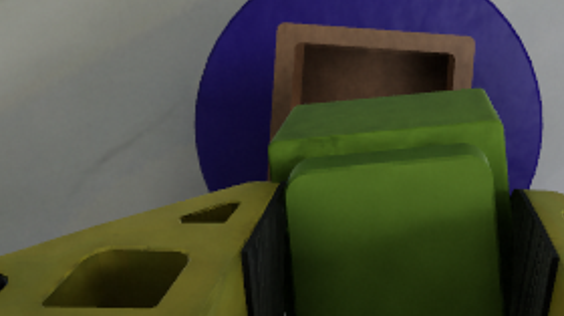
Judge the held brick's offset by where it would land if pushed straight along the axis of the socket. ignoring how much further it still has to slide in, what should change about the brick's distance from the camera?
make it closer

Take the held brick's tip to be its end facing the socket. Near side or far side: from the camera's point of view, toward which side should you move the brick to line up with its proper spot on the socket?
Near side

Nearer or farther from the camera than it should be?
farther

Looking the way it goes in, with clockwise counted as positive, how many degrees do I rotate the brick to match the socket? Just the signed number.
+10

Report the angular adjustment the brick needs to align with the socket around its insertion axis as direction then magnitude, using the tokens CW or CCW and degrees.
CW 10

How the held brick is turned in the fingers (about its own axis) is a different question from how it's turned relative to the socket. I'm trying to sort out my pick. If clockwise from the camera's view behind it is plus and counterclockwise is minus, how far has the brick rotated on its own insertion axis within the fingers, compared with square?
-8°

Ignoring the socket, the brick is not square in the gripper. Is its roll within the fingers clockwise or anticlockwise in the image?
Anticlockwise

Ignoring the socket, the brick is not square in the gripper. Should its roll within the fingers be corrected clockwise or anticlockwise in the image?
Clockwise

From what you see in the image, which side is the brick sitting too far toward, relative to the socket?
The right

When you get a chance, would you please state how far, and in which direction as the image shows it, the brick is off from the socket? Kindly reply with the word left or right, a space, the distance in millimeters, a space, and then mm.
right 6 mm
